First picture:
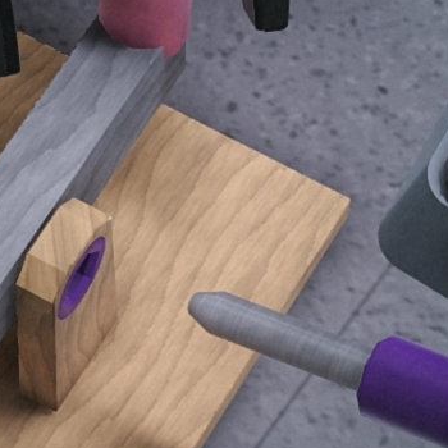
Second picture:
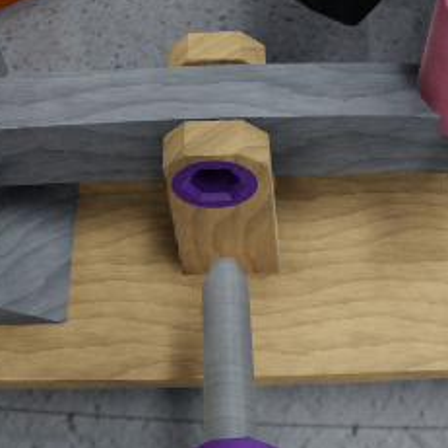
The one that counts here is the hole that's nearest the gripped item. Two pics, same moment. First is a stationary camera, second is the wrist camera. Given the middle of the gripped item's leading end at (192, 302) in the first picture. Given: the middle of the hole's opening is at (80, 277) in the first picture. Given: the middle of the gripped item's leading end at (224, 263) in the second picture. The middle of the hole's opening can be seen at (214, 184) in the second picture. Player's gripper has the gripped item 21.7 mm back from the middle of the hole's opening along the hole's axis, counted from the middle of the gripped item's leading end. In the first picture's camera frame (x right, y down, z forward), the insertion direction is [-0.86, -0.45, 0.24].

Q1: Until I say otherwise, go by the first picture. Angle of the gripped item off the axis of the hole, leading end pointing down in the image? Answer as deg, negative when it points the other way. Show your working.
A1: Leading end at (192, 302)
30 mm back along its center line: (342, 361)
If it were straight, that would be at (340, 381)
The difference has a component of 18.1 px up in the image
At about 5.74 px/mm, that's 18.1 / 5.74 = 3.2 mm
Its rear end leans asin(3.2 / 30) = 6° that way, so its leading end points down in the image
So: 6
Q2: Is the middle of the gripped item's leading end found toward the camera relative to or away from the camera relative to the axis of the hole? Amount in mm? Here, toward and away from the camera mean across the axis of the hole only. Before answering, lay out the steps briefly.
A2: The first picture: leading end at (192, 302), hole at (80, 277)
The second picture: leading end at (224, 263), hole at (214, 184)
Let g be the gap along the axis, d the offset away from the first picture's camera, and s the offset downward in the first picture
s ≈ -5.3 mm
In the first picture it looks 19.6 mm out along the axis: 0.97 g + 0.24 d = 19.6
In the second picture it looks 1.7 mm across the axis (right is positive): 0.46 d - 0.89 s = 1.7
Solving: g = 21.8 mm, d = -6.6 mm
So: 6.6 mm toward
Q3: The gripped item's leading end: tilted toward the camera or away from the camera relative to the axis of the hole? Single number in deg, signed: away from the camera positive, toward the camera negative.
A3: 9
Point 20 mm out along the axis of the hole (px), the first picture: (176, 328)
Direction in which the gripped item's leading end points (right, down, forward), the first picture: [-0.86, -0.33, 0.39]
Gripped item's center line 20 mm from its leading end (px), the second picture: (228, 363)
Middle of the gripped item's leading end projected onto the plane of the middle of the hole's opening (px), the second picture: (224, 160)
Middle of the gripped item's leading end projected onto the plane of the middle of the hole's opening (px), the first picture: (86, 247)
